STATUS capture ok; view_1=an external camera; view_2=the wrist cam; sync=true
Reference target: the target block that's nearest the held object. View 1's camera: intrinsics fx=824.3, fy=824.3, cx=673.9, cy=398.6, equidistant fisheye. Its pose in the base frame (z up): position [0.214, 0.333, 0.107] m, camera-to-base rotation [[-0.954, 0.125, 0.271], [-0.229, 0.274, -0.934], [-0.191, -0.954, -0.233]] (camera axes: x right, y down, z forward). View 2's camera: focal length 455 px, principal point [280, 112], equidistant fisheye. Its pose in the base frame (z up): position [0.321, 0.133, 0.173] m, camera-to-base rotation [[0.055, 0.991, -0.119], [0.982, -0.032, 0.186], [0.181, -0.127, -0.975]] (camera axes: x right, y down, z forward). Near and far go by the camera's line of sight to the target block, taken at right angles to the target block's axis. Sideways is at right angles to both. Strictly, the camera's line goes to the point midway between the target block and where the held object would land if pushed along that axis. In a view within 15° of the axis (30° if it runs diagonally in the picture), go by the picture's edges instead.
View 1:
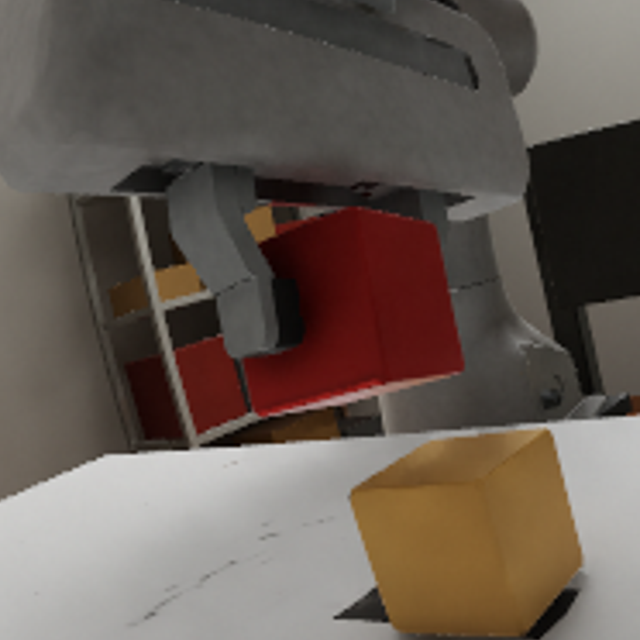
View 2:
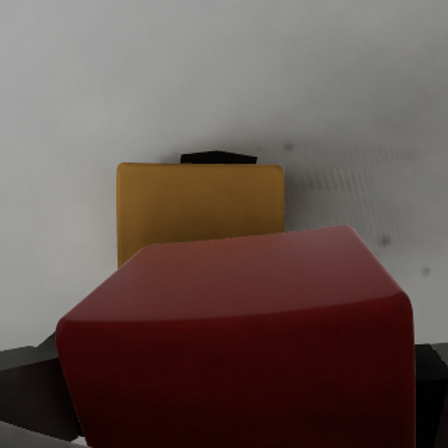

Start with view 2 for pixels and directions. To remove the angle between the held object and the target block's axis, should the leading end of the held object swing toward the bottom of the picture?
Yes
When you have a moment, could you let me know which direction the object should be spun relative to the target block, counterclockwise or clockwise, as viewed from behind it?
Clockwise
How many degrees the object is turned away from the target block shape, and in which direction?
7° counterclockwise
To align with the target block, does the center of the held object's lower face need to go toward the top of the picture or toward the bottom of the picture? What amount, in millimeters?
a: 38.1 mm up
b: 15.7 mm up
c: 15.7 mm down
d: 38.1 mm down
b
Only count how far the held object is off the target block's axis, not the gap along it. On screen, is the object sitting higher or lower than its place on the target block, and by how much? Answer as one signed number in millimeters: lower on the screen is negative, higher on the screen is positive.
-15.7 mm
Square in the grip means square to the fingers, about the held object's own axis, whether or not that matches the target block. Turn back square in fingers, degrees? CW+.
+10°
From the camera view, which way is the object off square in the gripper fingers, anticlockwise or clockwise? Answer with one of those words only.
anticlockwise
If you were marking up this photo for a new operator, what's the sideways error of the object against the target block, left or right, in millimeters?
Right, 12.5 mm
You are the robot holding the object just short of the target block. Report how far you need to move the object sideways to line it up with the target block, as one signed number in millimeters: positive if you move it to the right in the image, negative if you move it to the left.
-12.5 mm
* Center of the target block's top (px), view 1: [450, 457]
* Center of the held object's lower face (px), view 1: [363, 394]
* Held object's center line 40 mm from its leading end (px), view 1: [336, 259]
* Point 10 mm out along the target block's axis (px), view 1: [442, 425]
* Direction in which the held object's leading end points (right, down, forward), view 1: [0.22, 0.97, 0.04]
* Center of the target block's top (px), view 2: [201, 249]
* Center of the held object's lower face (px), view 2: [259, 332]
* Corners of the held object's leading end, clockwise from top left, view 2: [143, 243], [352, 222], [366, 401], [179, 418]
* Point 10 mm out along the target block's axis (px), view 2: [201, 256]
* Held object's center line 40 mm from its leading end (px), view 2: [250, 440]
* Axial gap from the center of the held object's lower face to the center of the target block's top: 24.8 mm
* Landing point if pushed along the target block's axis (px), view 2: [247, 302]
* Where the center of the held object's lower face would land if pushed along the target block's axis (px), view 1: [385, 476]
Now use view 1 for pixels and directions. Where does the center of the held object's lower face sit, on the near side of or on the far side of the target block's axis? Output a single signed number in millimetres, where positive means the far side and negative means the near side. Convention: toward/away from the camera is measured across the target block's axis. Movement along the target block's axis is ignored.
-0.1
